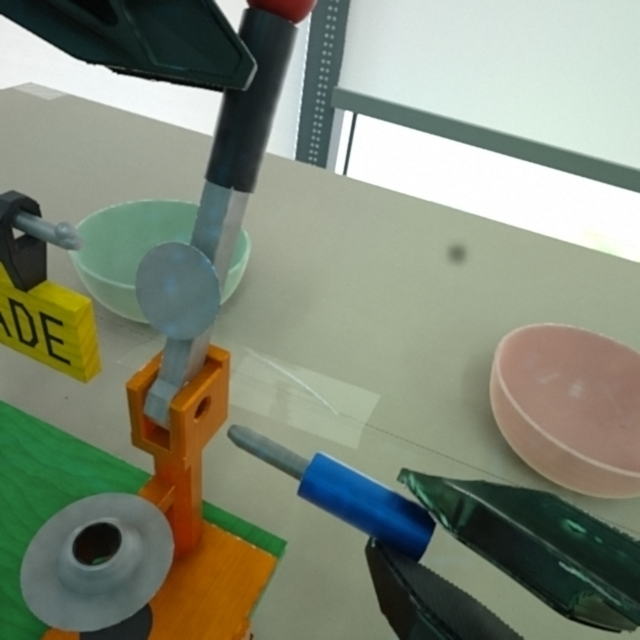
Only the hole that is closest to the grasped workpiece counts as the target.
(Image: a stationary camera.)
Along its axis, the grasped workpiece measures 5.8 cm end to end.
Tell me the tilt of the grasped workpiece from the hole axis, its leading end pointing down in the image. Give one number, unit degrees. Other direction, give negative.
-3
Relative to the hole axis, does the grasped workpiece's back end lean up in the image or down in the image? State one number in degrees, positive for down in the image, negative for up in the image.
3
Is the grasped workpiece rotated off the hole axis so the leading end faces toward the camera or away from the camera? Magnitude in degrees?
0°
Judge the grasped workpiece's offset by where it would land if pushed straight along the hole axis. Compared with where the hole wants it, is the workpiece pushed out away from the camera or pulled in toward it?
Pushed out
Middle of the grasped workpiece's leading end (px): (229, 429)
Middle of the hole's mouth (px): (202, 408)
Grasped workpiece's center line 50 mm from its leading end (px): (397, 521)
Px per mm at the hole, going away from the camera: 1.3
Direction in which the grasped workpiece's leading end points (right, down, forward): [-0.88, -0.41, 0.24]
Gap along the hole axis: 9.0 mm
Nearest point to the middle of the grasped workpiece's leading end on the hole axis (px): (231, 422)
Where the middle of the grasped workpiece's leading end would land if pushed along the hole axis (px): (201, 416)
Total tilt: 3°
